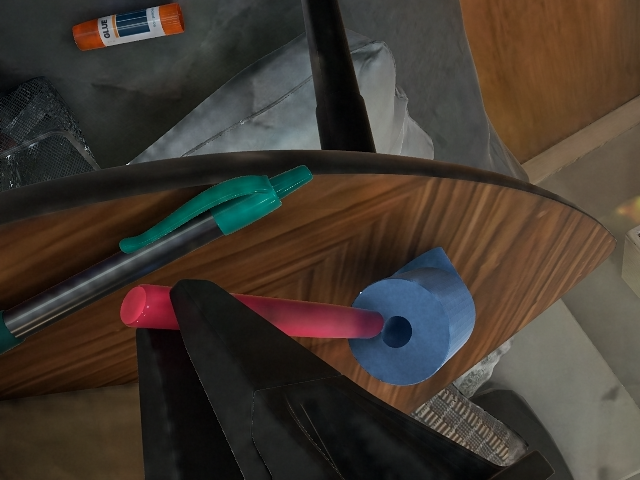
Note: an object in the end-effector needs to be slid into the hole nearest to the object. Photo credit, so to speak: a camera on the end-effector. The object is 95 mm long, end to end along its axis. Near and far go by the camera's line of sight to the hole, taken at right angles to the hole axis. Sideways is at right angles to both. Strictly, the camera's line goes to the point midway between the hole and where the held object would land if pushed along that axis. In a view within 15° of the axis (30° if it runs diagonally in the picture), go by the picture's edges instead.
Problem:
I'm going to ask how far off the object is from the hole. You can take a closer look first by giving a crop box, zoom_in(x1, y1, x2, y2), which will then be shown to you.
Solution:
zoom_in(280, 220, 440, 380)
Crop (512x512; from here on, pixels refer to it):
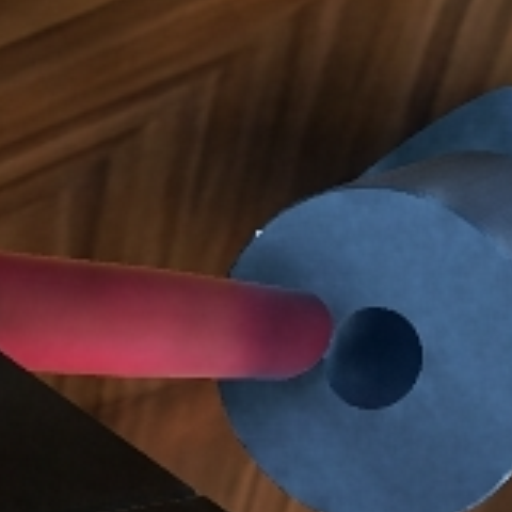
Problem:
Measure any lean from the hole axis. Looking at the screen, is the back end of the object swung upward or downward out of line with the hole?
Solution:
upward
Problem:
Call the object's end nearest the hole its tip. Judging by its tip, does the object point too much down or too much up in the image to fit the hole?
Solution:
down
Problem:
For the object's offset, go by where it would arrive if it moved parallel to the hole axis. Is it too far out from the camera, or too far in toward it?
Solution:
Too far out from the camera, 4.3 mm.
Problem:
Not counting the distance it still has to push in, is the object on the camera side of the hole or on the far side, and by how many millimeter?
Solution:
On the far side, 4.3 mm.
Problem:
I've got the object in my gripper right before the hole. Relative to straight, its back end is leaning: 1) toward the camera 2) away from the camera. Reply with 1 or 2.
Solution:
2
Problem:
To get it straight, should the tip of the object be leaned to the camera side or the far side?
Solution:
Lean it 6° to the far side.
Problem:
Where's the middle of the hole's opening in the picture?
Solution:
(372, 358)
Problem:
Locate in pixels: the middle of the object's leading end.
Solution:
(305, 332)
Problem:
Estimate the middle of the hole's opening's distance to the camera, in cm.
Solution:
20.6 cm
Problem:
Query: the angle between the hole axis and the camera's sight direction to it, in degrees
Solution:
20
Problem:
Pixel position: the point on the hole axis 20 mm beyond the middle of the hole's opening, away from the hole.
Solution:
(309, 396)
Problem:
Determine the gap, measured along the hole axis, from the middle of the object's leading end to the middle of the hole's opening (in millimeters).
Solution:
1.7
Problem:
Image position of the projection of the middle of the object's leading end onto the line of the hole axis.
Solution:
(367, 361)
